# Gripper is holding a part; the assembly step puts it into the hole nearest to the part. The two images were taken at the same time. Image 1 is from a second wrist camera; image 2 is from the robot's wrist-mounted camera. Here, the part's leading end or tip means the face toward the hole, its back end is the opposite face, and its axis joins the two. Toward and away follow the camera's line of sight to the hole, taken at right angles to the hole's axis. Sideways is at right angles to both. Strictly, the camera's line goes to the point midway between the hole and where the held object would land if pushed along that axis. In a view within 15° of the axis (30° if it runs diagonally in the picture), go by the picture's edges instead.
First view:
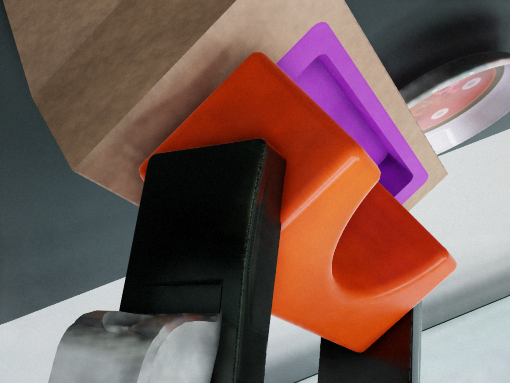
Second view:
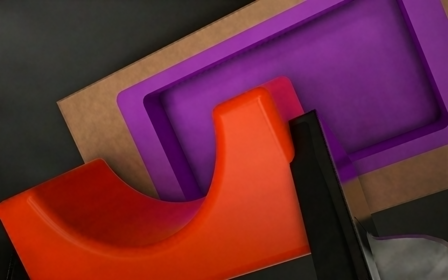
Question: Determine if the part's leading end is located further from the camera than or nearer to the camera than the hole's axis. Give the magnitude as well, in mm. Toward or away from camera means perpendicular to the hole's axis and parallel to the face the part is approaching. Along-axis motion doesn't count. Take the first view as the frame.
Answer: Nearer, 24.3 mm
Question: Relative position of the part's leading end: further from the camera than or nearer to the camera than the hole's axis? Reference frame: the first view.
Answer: Nearer
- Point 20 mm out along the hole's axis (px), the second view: (269, 122)
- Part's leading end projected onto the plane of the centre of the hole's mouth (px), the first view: (256, 154)
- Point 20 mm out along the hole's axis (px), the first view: (377, 228)
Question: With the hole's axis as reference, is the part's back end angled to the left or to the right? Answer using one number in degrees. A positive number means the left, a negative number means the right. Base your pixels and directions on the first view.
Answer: +1
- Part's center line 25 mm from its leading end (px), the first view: (347, 260)
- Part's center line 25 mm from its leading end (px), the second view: (155, 217)
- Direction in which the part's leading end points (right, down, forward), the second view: [0.26, -0.20, 0.95]
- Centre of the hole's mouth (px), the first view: (325, 175)
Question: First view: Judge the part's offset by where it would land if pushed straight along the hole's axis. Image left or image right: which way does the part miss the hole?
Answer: Image left
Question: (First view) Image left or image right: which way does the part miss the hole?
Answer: Image left
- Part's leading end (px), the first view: (276, 176)
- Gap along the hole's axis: 8.0 mm
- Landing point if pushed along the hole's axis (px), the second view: (206, 172)
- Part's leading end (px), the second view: (196, 181)
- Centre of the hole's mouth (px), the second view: (283, 110)
